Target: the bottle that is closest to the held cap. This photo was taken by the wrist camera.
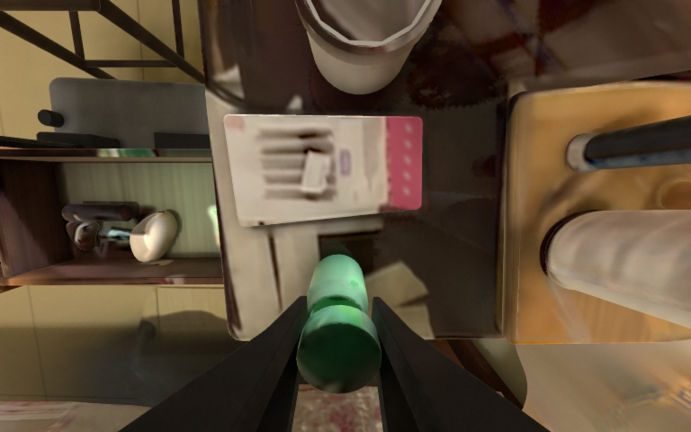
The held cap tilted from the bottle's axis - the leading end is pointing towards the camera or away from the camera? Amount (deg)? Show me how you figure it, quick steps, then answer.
If it were straight, the held cap would be seen about 35° from end-on
It's seen about 40° from end-on
Its tail end leans 40 - 35 = 5° away from the camera, so its leading end points towards the camera
So: 5° towards

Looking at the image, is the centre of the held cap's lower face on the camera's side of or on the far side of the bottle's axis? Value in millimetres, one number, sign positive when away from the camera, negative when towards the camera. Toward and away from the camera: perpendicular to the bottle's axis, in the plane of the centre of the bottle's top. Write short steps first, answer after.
Leading end at [339, 338], bottle at [335, 321]
Gap along the axis ≈ 8.6 mm
Pushed straight on, it lands at [339, 325]
Its miss has a component of 3.3 px away from the camera
Scale that way ≈ 2.19 px/mm
Offset = 3.3 / 2.19 = 1.5 mm
So: +1.5

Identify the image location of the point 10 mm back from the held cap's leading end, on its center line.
[339, 358]

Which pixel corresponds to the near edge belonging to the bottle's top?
[336, 293]

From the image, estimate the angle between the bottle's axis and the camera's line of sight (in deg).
32

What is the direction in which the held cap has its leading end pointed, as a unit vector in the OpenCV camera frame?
[-0.02, -0.23, 0.97]

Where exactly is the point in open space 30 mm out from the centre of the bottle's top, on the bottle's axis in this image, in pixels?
[333, 378]

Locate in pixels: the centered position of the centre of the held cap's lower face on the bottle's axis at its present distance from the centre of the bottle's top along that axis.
[335, 334]
